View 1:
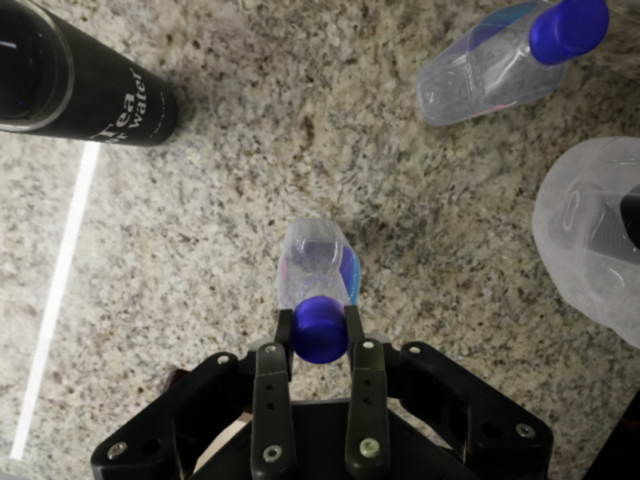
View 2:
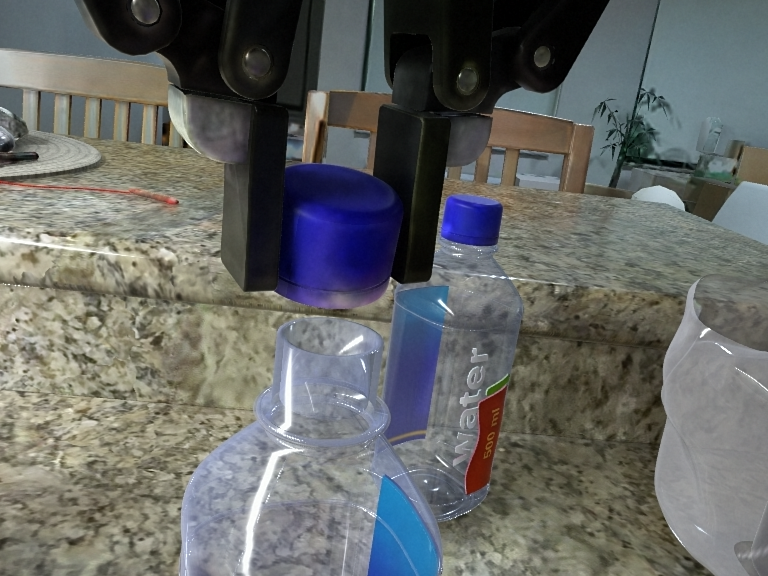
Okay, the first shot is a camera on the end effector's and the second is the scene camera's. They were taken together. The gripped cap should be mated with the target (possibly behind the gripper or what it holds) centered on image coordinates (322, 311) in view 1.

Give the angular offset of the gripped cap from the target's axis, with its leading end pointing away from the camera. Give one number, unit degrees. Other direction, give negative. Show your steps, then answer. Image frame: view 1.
If it were straight, the gripped cap would be seen about 25° from end-on
It's seen about 39° from end-on
Its tail end leans 39 - 25 = 14° further from the camera, so its leading end points nearer to the camera
Answer: -14
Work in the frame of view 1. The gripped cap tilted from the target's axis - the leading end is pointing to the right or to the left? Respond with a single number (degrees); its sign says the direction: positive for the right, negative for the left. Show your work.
Leading end at (319, 318)
20 mm back along its center line: (320, 343)
If it were straight, that would be at (321, 335)
The difference has a component of 1.5 px to the left
At about 1.95 px/mm, that's 1.5 / 1.95 = 0.8 mm
Its tail end leans asin(0.8 / 20) = 2° that way, so its leading end points to the right
Answer: 2
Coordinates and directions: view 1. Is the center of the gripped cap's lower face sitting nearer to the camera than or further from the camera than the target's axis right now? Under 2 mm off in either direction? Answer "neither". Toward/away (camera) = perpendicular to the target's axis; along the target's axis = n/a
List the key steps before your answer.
View 1: leading end at (319, 318), target at (322, 311)
View 2: leading end at (322, 272), target at (330, 336)
Let g be the gap along the axis, d the offset away from view 1's camera, and s the offset to the right in view 1
s ≈ -2.4 mm
In view 1 it looks 3.7 mm out along the axis: 0.41 g + 0.91 d + 0.01 s = 3.7
In view 2 it looks 14.5 mm out along the axis: 0.93 g - 0.34 d + 0.17 s = 14.5
Solving: g = 15.0 mm, d = -2.7 mm
Answer: nearer
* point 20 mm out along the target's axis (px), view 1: (324, 326)
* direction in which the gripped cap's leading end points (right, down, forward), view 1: [-0.03, -0.44, 0.90]
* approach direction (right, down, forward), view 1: [-0.05, -0.22, 0.98]
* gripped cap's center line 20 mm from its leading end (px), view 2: (336, 192)
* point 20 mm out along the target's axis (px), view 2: (339, 254)
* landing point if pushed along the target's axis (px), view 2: (316, 332)
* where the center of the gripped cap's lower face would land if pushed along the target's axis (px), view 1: (318, 307)
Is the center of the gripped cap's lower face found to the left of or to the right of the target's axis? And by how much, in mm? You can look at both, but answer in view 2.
left, 3.4 mm
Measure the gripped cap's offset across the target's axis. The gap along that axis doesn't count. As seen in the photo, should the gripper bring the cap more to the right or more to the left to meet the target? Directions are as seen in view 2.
It should bring it more to the right.
